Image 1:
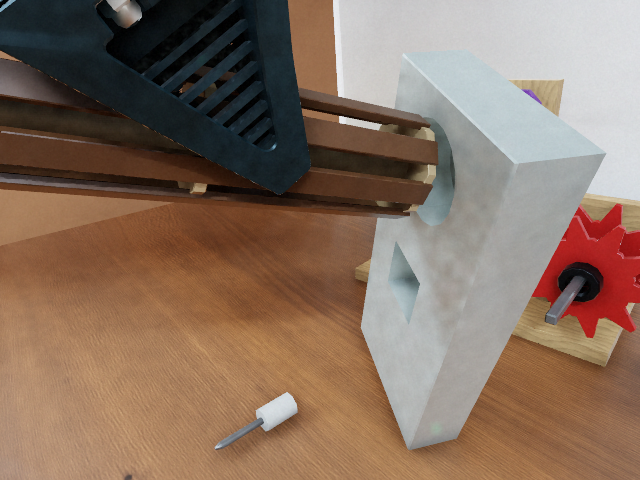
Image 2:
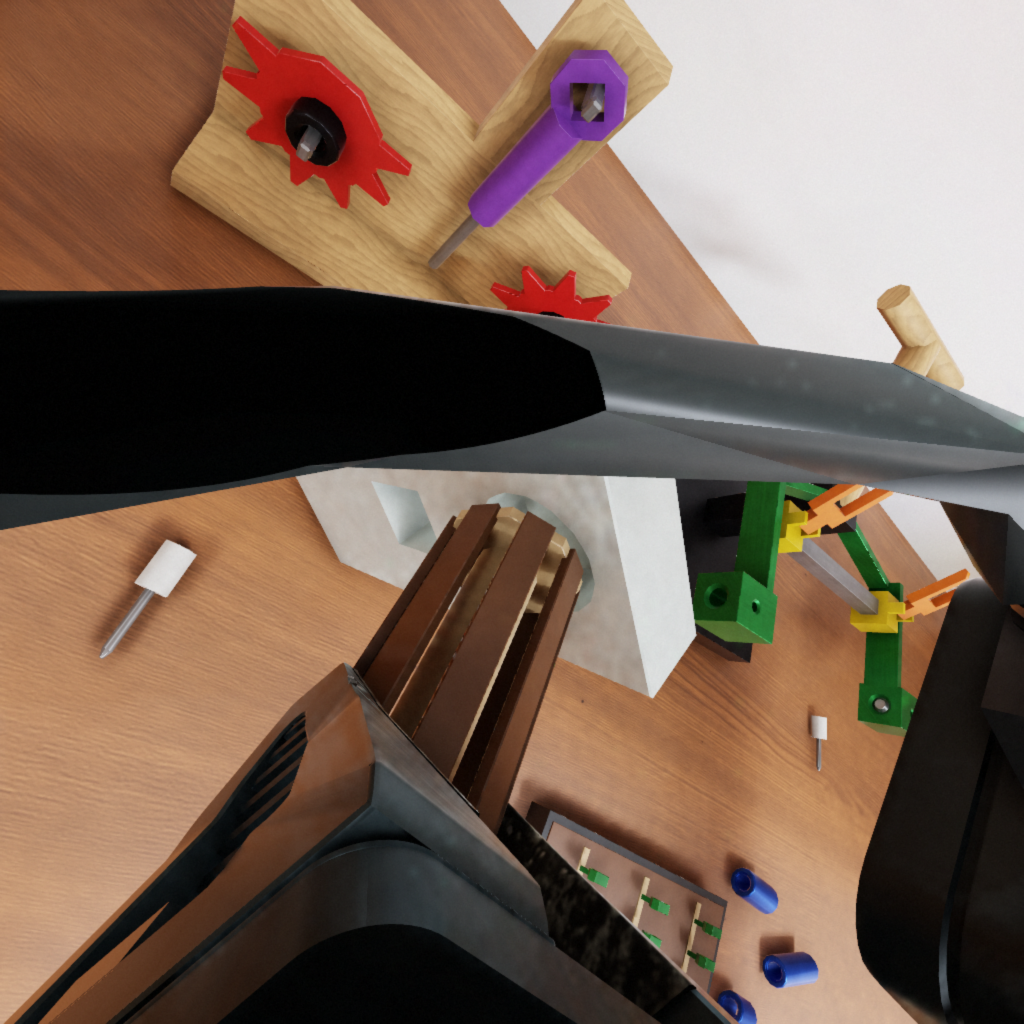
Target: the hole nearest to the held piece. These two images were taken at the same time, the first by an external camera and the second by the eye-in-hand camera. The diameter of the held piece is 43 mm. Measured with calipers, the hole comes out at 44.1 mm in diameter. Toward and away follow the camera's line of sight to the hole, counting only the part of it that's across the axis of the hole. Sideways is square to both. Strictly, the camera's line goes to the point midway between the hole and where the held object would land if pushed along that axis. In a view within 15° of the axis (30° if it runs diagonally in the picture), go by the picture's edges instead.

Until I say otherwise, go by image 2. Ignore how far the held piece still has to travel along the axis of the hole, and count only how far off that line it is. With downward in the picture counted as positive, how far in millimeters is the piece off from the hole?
-3 mm
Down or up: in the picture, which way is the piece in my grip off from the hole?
up
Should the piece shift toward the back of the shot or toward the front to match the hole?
Toward the back
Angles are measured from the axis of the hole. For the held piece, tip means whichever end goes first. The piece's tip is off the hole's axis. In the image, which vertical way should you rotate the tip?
Down
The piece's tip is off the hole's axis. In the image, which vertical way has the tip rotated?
Up
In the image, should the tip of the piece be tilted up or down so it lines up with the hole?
down
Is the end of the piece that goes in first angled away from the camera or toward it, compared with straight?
away
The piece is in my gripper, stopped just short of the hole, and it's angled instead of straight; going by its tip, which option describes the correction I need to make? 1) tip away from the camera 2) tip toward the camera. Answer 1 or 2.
2
